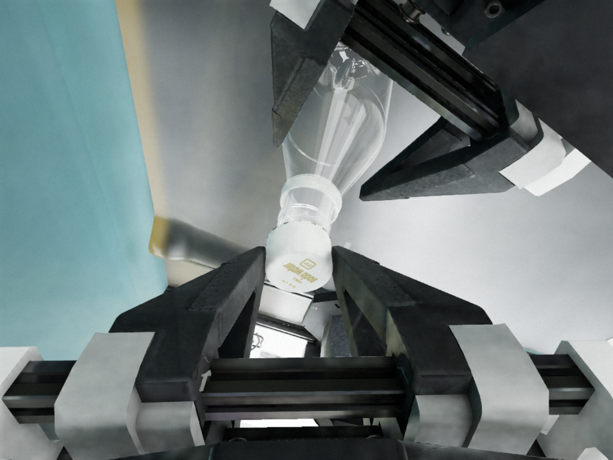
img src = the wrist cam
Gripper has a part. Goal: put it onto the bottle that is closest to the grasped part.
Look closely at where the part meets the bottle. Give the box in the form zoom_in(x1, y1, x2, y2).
zoom_in(250, 200, 350, 300)
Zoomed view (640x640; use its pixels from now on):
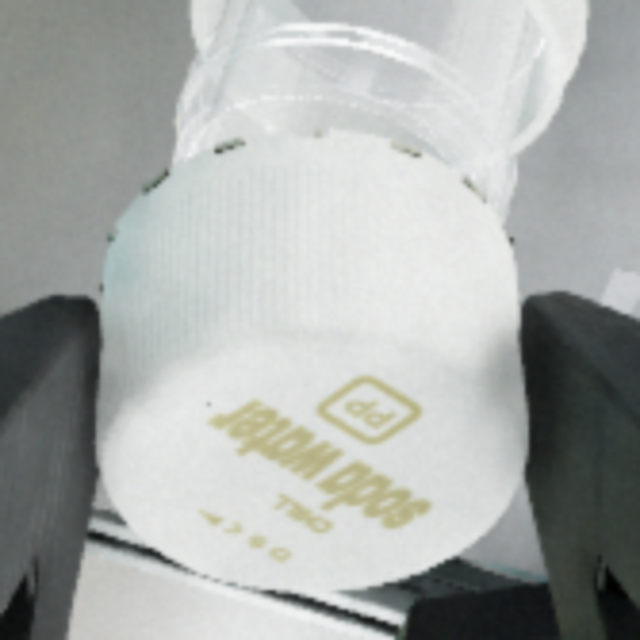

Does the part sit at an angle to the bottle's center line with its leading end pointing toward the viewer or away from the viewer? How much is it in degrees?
Away, 8°

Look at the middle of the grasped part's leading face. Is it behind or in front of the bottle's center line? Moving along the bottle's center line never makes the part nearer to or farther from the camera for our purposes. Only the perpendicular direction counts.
Behind

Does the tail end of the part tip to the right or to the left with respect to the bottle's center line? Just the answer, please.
Right

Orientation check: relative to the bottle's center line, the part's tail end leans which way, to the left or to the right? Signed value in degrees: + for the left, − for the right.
-13

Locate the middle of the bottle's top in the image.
(330, 198)

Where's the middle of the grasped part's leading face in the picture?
(310, 277)

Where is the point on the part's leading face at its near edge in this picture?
(348, 126)

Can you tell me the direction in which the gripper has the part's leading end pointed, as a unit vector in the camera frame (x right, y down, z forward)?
[-0.03, -0.70, 0.71]

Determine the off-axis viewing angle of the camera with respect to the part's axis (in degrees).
47°

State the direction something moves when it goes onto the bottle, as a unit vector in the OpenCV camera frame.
[0.22, -0.75, 0.63]

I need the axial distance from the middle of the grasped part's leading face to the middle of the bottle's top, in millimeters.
6 mm

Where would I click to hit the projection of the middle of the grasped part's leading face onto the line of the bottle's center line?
(310, 263)

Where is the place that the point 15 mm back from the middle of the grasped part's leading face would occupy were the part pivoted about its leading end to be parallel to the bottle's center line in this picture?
(260, 442)

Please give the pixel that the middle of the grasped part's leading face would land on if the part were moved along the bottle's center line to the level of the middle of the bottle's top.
(329, 212)
